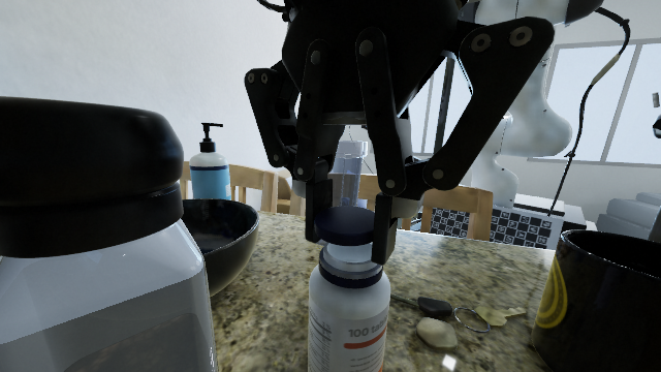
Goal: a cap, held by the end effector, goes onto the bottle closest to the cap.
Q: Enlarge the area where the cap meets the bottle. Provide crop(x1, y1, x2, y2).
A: crop(280, 180, 420, 320)
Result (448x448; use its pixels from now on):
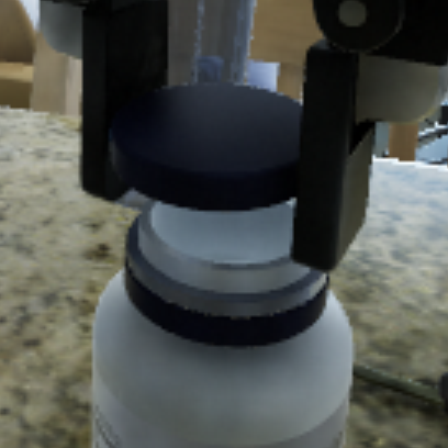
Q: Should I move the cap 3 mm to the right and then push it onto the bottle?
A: No. Swing the cap's top 4.4° further from the camera, pivoting on its bottom. Then make that move, and push it straight on.
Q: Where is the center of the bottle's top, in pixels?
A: [227, 219]
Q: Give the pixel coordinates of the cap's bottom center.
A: [216, 153]
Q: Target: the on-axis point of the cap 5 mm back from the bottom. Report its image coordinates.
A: [216, 128]
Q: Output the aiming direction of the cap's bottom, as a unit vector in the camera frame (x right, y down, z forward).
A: [0.01, 0.96, 0.29]
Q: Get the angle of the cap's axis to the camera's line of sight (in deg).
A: 61.9°
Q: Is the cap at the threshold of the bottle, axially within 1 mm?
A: No
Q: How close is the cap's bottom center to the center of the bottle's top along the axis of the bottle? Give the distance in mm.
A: 13 mm
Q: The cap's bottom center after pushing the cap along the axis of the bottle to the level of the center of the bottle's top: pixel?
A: [213, 218]
